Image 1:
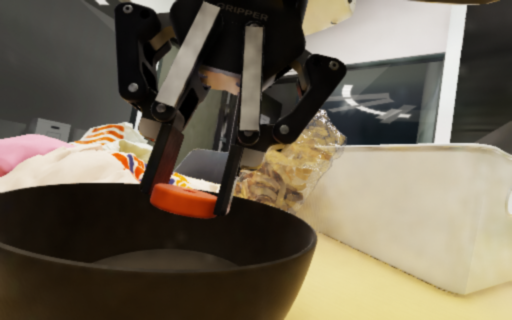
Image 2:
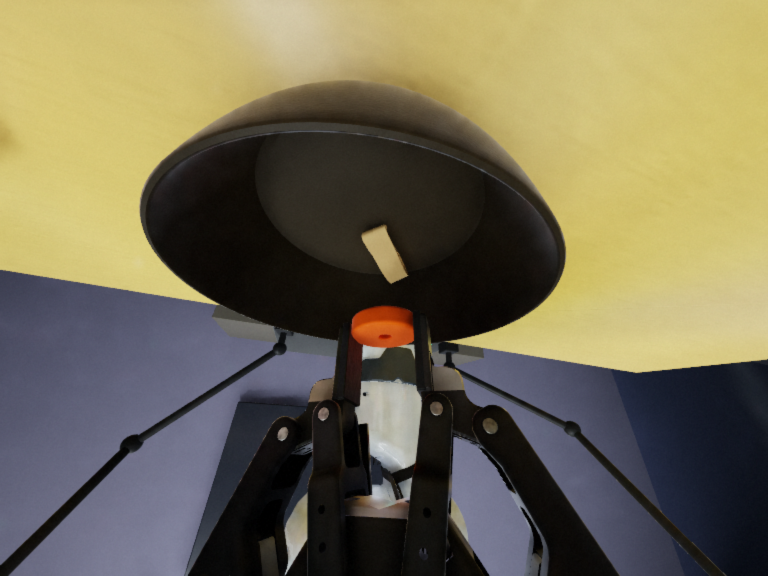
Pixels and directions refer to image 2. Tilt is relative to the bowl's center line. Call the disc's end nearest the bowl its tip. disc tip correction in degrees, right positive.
4
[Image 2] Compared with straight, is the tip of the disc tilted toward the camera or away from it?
The tip is tilted 6° away from the camera.
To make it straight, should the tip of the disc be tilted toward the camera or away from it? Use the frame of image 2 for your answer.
The tip should be tilted 6° toward the camera.
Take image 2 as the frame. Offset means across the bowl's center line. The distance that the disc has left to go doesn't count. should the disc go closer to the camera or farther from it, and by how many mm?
closer to the camera, 16.7 mm
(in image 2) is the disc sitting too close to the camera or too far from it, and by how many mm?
too far from the camera, 16.7 mm
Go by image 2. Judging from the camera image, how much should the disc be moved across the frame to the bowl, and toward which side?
13.5 mm toward the left
